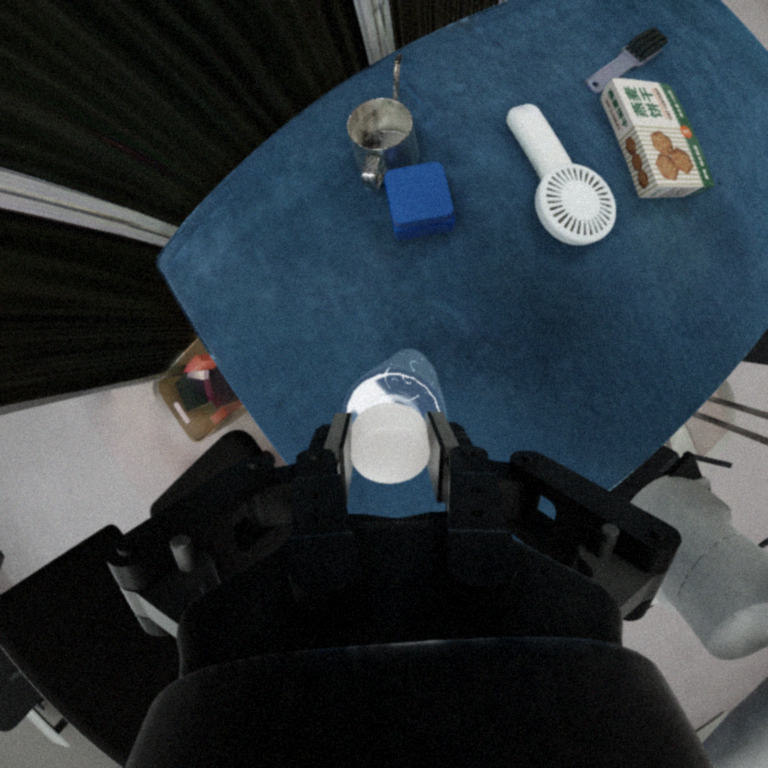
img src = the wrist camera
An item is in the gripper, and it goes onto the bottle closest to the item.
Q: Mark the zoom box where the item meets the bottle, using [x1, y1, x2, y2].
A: [330, 320, 500, 490]
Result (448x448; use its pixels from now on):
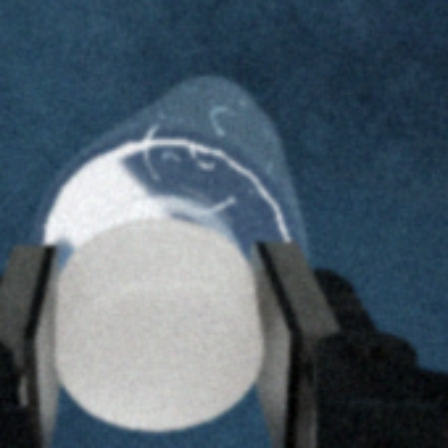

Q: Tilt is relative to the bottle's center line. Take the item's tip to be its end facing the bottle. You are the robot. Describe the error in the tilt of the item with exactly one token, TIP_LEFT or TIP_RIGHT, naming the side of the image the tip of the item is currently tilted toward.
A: TIP_LEFT

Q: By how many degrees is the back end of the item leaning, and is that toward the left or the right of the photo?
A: 7.8°, toward the right.

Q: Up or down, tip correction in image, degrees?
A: Down 24.0°

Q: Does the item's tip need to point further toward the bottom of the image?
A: Yes

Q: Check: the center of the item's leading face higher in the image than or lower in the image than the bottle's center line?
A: Higher

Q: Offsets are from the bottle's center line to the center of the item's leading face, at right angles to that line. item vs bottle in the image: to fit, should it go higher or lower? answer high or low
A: low
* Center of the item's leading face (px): [155, 299]
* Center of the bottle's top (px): [163, 277]
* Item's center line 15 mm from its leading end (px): [160, 364]
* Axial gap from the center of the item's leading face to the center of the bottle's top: 32.0 mm
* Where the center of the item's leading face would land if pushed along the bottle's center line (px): [173, 254]
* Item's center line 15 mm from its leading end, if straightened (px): [145, 327]
